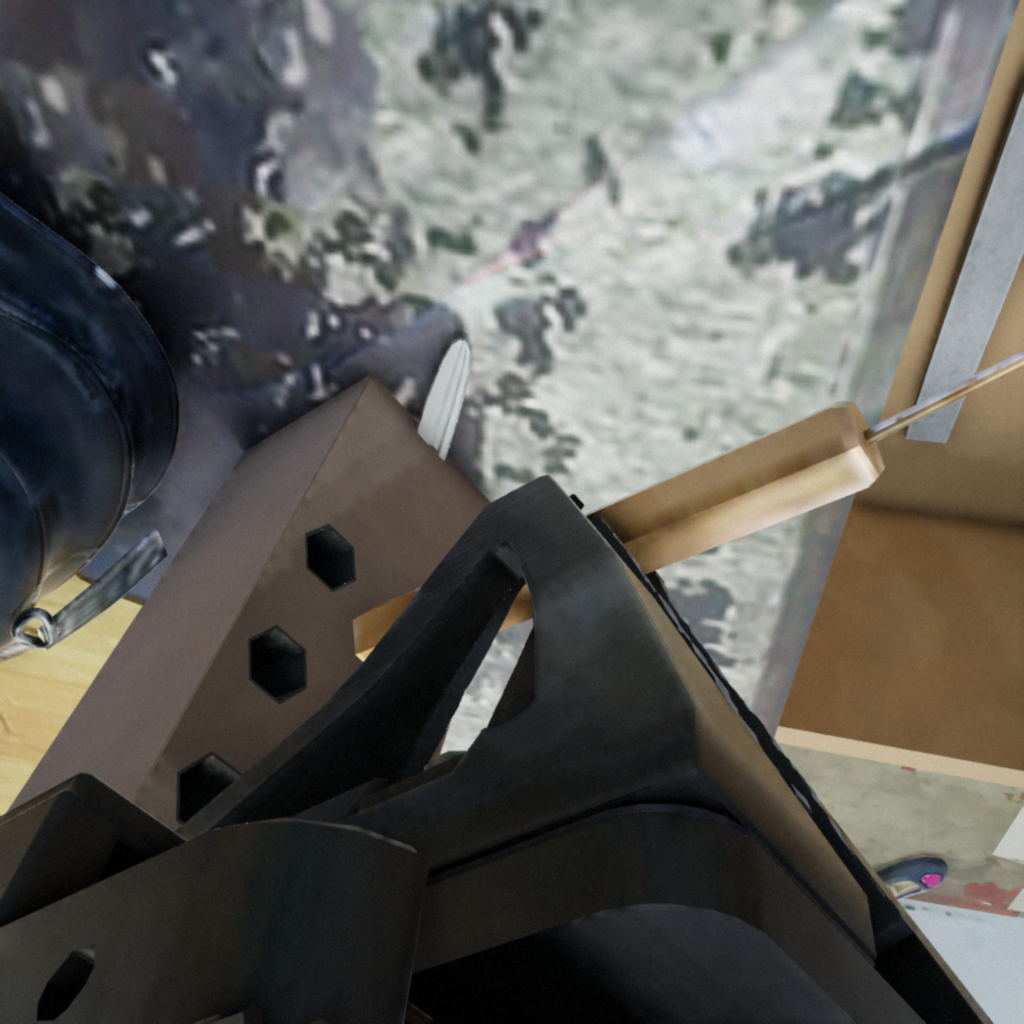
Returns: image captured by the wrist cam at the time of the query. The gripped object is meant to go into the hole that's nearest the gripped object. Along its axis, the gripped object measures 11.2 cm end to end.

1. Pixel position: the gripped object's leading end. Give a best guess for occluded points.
(372, 643)
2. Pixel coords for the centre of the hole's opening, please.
(278, 664)
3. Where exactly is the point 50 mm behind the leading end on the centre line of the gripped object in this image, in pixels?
(651, 525)
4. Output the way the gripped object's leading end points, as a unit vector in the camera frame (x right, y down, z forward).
[-0.77, 0.37, 0.52]
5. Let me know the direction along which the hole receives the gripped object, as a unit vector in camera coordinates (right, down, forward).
[-0.77, 0.35, 0.54]
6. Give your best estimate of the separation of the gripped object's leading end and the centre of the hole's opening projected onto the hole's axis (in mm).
17.7 mm
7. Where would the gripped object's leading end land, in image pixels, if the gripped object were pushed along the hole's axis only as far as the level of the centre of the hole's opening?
(297, 673)
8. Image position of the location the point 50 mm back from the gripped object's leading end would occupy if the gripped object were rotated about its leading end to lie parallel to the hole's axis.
(649, 534)
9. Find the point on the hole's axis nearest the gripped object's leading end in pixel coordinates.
(353, 633)
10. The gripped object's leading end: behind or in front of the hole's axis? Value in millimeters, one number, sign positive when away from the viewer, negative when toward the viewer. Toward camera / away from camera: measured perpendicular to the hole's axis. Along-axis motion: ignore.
3.0
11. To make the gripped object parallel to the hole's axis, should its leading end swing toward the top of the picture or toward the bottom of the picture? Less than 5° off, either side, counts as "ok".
ok
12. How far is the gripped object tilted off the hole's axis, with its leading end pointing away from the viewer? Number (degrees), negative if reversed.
-2
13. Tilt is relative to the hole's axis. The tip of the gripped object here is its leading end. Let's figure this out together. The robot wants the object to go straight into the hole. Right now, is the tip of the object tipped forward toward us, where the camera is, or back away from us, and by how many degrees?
Forward toward us, 2 degrees.
